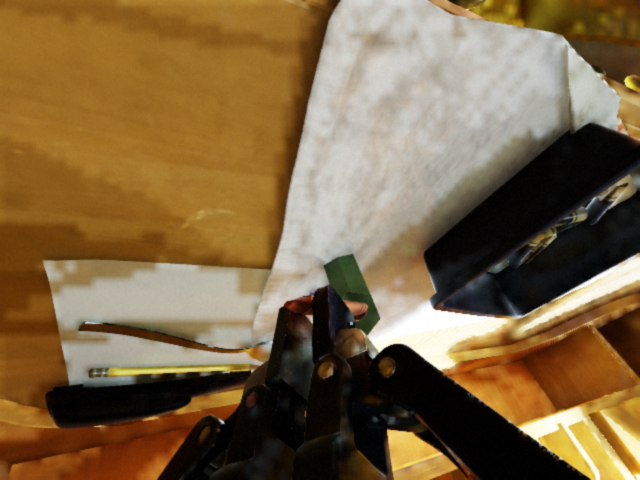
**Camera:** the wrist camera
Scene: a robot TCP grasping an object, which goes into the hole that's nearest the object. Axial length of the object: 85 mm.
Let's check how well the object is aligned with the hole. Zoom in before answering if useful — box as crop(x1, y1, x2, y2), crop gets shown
crop(300, 260, 400, 360)
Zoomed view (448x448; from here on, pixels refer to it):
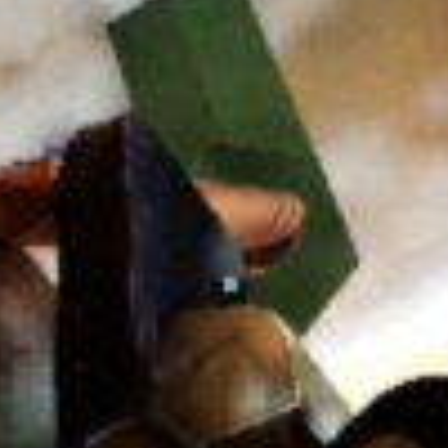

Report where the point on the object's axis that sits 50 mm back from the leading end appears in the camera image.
(116, 210)

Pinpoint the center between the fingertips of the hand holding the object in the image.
(75, 228)

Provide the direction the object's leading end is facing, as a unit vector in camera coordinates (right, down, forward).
[0.43, 0.22, 0.87]

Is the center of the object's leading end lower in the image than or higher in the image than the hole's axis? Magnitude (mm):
higher, 3 mm

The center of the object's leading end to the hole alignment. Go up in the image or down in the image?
down

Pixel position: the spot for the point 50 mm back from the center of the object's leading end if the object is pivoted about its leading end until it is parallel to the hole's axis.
(241, 216)

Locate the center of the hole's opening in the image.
(251, 243)

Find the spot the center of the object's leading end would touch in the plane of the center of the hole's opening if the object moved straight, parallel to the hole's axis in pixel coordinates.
(267, 220)

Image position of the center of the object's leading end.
(266, 220)

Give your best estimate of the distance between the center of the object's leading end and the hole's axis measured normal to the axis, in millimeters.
4 mm
